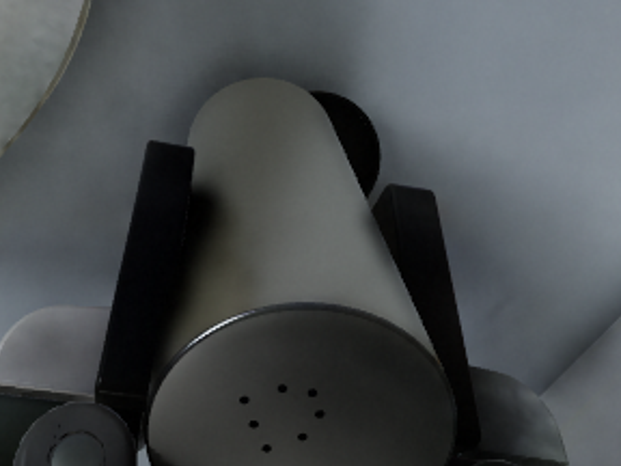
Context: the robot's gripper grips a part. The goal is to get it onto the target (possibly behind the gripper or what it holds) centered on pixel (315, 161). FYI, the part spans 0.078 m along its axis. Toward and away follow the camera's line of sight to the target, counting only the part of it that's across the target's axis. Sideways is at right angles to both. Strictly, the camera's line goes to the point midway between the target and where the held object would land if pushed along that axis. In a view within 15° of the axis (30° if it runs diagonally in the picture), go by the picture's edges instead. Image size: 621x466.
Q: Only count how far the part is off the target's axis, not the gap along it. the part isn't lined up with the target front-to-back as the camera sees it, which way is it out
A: forward, toward the camera
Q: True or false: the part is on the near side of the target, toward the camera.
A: True
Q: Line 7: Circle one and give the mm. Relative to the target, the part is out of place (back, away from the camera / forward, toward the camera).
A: Forward, toward the camera, 15.4 mm
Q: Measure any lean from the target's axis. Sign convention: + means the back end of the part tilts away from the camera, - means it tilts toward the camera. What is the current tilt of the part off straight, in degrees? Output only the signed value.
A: -3
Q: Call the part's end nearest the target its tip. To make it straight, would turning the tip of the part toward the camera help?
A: Yes
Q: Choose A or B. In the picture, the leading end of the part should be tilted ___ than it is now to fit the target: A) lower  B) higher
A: A
